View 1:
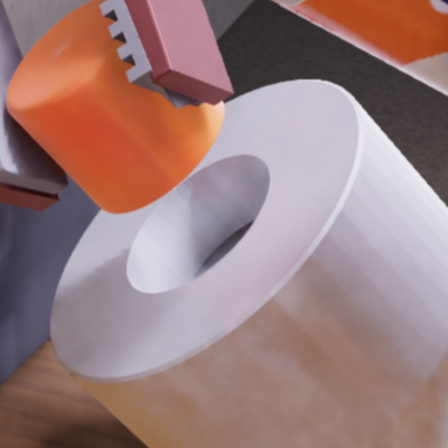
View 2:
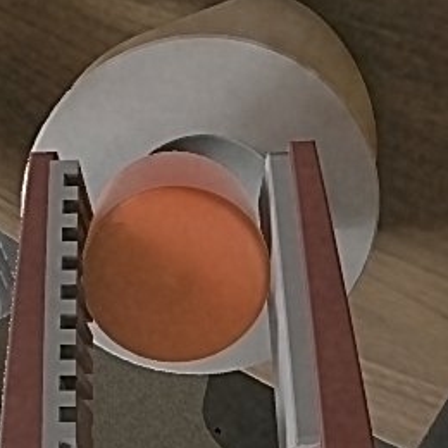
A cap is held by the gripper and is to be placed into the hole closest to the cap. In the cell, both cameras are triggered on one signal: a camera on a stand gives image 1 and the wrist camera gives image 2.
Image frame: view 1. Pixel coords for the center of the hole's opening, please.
(196,222)
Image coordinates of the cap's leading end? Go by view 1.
(159,151)
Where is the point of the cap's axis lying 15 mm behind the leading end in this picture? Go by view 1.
(102,91)
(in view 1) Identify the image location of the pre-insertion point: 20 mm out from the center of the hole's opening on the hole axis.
(124,146)
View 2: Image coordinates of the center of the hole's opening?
(202,215)
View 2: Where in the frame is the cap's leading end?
(174,230)
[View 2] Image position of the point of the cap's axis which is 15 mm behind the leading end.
(175,258)
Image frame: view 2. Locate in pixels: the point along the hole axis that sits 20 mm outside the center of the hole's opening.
(209,250)
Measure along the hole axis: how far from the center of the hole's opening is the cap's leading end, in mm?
17.1 mm
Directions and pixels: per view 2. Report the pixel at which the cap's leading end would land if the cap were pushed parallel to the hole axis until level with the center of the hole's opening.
(172,202)
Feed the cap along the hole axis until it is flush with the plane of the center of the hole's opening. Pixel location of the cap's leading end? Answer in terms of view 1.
(221,217)
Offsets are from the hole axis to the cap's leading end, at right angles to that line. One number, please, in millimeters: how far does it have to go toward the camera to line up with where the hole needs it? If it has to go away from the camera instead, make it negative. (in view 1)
-5.2 mm
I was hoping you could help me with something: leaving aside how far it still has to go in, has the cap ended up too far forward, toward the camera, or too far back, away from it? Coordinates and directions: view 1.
forward
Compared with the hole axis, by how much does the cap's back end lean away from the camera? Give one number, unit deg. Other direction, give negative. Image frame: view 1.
-1
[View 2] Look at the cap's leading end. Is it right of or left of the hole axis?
left
